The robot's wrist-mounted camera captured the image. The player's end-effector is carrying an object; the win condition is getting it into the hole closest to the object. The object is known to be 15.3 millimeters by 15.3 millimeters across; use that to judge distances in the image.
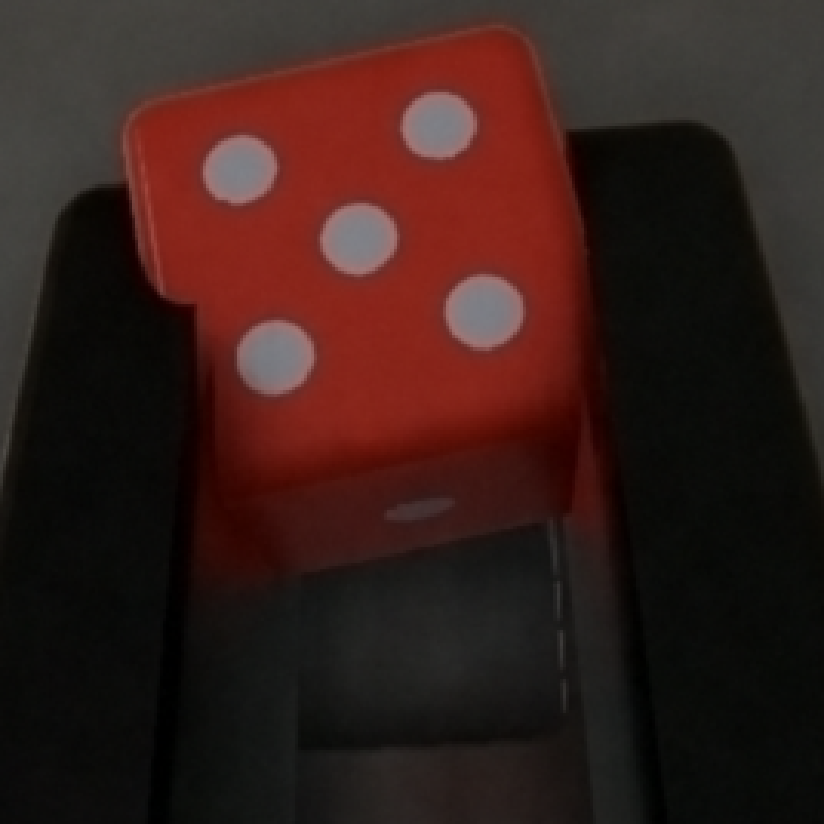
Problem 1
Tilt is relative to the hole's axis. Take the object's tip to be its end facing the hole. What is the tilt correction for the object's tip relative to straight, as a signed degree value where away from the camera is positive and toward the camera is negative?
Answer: -19.5°

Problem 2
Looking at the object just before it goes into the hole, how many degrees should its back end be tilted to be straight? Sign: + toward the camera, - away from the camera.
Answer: -19.5°

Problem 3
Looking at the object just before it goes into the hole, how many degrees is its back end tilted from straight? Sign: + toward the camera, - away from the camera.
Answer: +19.5°

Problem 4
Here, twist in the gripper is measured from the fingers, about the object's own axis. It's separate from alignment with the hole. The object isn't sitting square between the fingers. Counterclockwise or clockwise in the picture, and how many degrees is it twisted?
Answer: Counterclockwise, 8.3°

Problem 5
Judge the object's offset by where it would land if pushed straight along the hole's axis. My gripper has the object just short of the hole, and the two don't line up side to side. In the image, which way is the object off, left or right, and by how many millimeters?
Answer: Right, 2.4 mm

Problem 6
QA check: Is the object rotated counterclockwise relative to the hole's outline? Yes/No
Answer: Yes

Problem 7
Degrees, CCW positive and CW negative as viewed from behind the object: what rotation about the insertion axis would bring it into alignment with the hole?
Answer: -9.6°

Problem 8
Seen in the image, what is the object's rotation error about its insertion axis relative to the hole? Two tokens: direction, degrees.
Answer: anticlockwise 9.6
